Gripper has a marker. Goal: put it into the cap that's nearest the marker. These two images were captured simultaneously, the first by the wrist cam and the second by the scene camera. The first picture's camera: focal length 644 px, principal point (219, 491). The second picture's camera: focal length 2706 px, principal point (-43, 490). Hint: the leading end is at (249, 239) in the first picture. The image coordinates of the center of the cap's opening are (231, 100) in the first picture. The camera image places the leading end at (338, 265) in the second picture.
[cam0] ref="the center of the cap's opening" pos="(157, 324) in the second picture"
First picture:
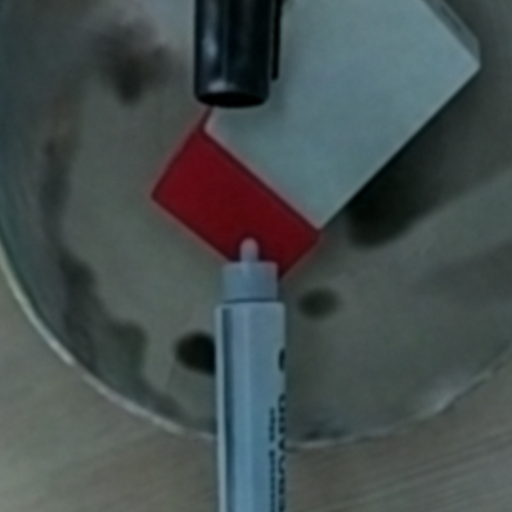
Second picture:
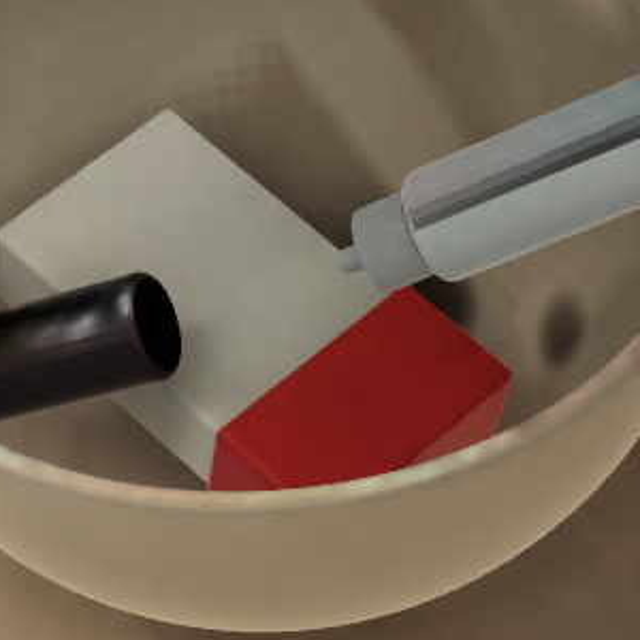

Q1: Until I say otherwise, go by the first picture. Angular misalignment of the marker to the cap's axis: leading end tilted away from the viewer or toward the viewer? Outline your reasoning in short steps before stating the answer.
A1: Leading end at (249, 239)
50 mm back along its center line: (252, 474)
If it were straight, that would be at (241, 467)
The difference has a component of 7.7 px toward the viewer
At about 1.32 px/mm, that's 7.7 / 1.32 = 5.8 mm
Its back end leans asin(5.8 / 50) = 7° that way, so its leading end points away from the viewer
=> away
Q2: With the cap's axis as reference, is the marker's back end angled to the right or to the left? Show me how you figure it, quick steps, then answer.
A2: Leading end at (249, 239)
50 mm back along its center line: (252, 474)
If it were straight, that would be at (241, 467)
The difference has a component of 11.0 px to the right
At about 4.33 px/mm, that's 11.0 / 4.33 = 2.5 mm
Its back end leans asin(2.5 / 50) = 3° that way, so its leading end points to the left
=> right
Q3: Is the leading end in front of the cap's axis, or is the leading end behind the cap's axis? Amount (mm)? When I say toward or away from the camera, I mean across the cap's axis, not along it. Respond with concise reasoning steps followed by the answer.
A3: The first picture: leading end at (249, 239), cap at (231, 100)
The second picture: leading end at (338, 265), cap at (157, 324)
Let g be the gap along the axis, d the offset away from the first picture's camera, and s the offset to the right in the first picture
s ≈ 4.3 mm
In the first picture it looks 24.6 mm out along the axis: 0.98 g + 0.2 d = 24.6
In the second picture it looks -1.4 mm across the axis (down is positive): 0.78 d - 0.62 s = -1.4
Solving: g = 24.8 mm, d = 1.6 mm
=> behind, 1.6 mm
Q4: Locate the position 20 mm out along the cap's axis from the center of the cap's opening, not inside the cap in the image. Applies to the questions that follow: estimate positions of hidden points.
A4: (228, 213)
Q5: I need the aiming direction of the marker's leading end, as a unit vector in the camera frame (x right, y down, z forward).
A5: [-0.02, -0.98, -0.22]
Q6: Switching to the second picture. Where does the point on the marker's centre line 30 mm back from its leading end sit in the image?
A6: (549, 177)
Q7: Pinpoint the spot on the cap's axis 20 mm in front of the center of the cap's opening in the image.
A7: (295, 287)
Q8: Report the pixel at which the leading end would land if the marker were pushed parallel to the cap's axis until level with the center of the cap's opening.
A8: (168, 311)
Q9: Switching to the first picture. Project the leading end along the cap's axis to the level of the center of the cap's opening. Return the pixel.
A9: (253, 103)
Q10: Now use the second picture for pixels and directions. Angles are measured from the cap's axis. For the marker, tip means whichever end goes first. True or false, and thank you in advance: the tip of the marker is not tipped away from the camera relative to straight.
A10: False
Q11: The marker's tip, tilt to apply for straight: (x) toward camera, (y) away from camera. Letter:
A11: x
